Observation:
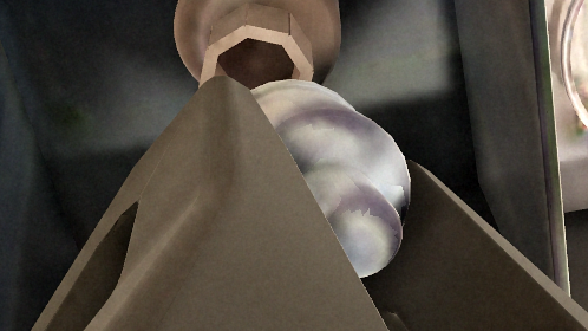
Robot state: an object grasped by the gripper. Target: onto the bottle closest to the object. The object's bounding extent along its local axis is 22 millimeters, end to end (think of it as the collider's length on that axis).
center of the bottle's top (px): [255, 79]
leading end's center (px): [285, 167]
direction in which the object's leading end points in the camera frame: [-0.23, -0.19, 0.95]
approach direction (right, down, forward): [0.02, -0.42, 0.91]
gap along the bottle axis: 15.3 mm
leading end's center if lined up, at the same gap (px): [250, 140]
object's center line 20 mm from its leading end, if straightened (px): [286, 294]
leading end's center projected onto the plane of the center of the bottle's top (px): [285, 103]
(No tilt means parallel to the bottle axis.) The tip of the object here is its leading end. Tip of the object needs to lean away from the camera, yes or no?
No
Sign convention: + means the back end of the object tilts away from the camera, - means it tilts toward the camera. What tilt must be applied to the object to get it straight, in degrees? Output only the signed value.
+14
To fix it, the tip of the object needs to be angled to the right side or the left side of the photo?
It needs to be angled to the right side.
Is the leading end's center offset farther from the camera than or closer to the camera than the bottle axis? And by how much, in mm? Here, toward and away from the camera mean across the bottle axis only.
farther, 2.7 mm
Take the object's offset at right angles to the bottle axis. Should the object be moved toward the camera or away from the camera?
toward the camera
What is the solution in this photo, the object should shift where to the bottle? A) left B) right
A
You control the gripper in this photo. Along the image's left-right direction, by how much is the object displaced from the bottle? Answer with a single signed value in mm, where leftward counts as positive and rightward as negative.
-3.4 mm
